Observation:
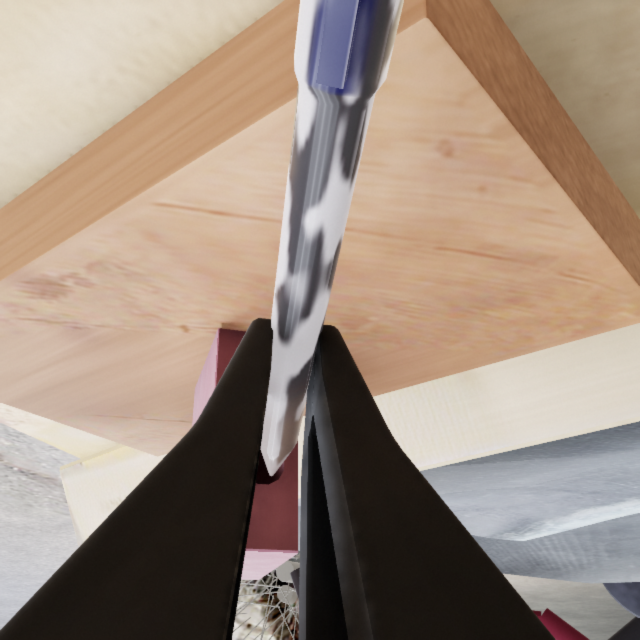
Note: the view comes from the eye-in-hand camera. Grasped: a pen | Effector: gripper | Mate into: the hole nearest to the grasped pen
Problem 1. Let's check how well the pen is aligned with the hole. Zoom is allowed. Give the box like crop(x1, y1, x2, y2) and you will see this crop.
crop(140, 380, 370, 610)
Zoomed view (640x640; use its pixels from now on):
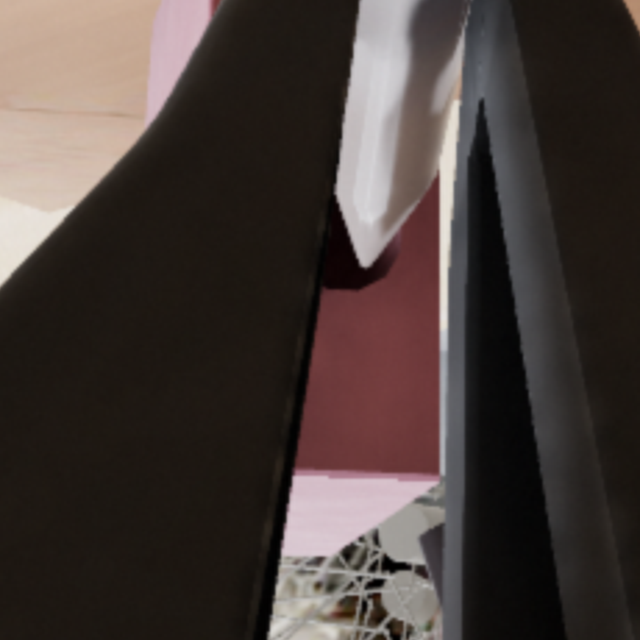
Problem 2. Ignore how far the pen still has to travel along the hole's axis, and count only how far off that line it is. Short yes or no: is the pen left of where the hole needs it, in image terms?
Yes
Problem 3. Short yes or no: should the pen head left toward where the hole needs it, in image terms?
No
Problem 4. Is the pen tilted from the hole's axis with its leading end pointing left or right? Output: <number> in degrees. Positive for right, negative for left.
9
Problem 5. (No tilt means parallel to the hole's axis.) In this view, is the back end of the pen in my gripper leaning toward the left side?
Yes
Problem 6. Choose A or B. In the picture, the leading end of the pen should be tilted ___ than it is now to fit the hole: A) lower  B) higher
B
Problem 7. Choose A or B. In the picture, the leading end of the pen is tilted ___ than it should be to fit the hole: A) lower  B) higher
A
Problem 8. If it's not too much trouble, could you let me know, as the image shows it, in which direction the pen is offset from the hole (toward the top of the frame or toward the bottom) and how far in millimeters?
Toward the bottom of the frame, 7.1 mm
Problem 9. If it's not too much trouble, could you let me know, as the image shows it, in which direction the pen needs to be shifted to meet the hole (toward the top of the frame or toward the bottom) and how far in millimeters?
Toward the top of the frame, 7.1 mm
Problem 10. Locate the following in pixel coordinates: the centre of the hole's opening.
(343, 230)
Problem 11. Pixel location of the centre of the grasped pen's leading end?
(365, 261)
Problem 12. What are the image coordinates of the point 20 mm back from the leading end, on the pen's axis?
(387, 132)
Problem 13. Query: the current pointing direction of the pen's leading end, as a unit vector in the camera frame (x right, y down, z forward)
[-0.13, 0.62, 0.77]
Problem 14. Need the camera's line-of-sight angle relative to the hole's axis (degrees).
21
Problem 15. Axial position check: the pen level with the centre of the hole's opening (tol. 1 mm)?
no
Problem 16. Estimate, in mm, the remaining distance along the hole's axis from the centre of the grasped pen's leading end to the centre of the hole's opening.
15.1 mm
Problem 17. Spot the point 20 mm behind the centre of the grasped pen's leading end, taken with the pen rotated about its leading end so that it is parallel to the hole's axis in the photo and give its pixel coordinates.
(434, 182)
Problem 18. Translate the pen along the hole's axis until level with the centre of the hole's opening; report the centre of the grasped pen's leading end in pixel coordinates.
(323, 311)
